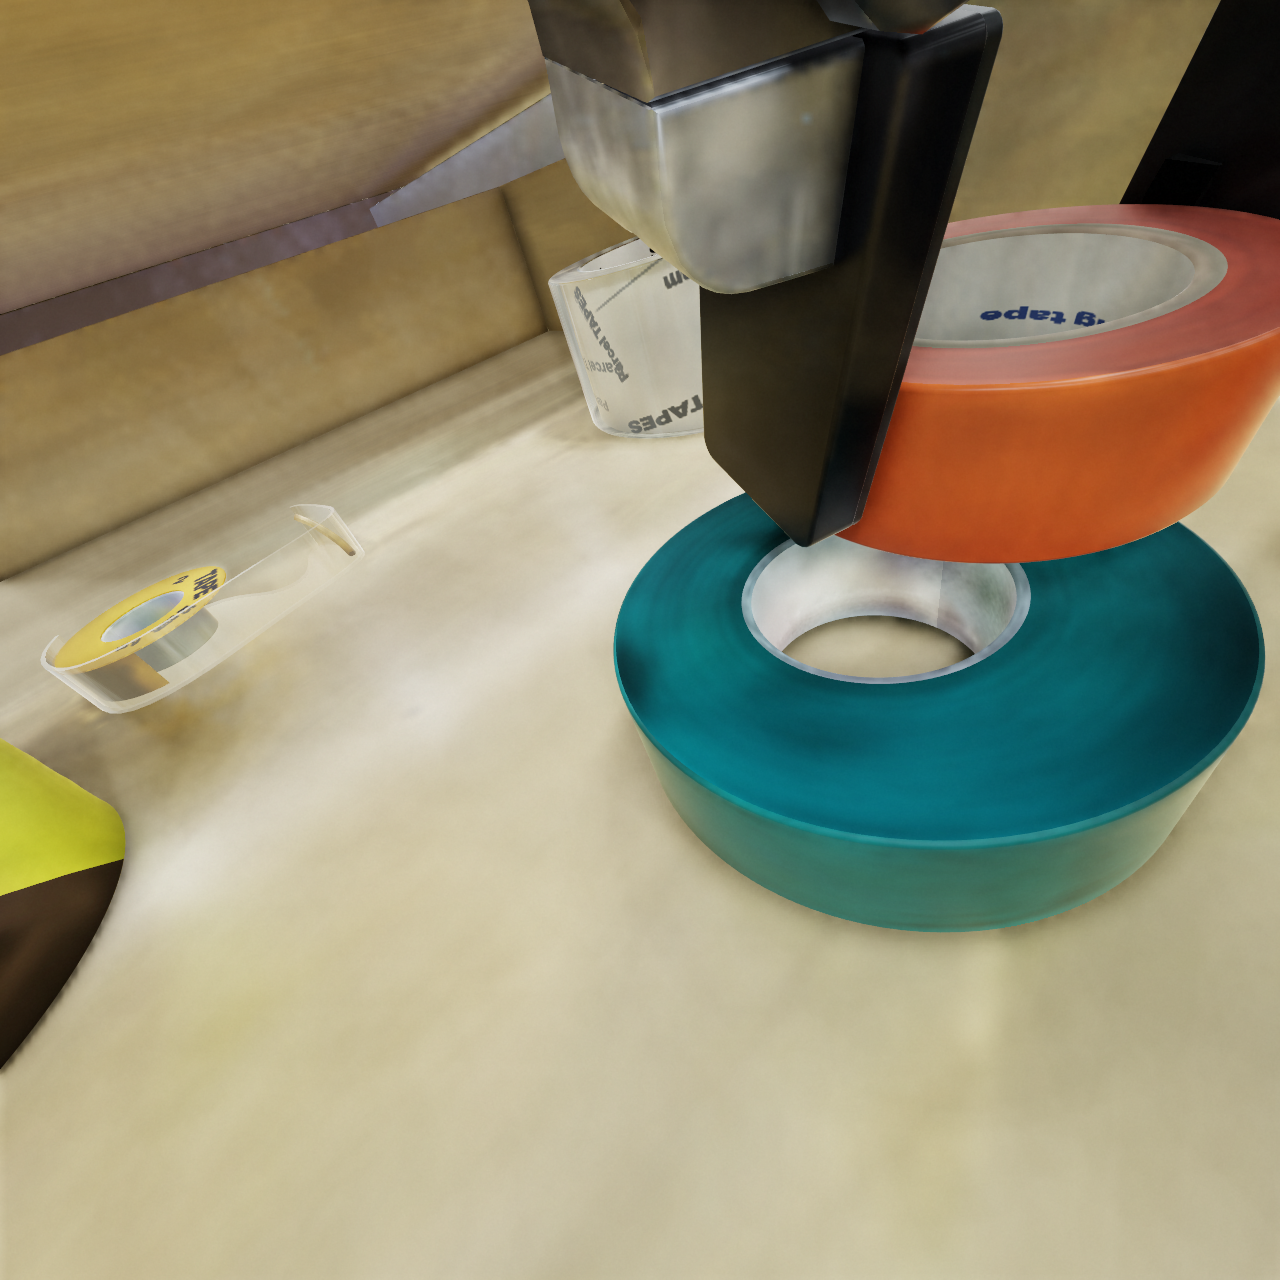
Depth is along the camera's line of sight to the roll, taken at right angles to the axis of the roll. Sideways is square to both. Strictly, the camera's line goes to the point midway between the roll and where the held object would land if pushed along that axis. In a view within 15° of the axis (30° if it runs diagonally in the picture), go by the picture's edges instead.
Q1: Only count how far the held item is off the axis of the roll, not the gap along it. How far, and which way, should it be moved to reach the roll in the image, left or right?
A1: 9.9 mm left
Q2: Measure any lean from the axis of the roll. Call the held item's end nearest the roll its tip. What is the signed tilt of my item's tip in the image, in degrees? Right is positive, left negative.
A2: -4.7°
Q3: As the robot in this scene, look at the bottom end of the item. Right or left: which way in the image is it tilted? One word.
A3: left
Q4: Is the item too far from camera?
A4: Yes
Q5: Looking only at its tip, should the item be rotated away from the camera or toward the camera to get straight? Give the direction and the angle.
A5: Toward the camera, 3.4°
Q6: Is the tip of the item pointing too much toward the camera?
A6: No
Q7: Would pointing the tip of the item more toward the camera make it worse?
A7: No
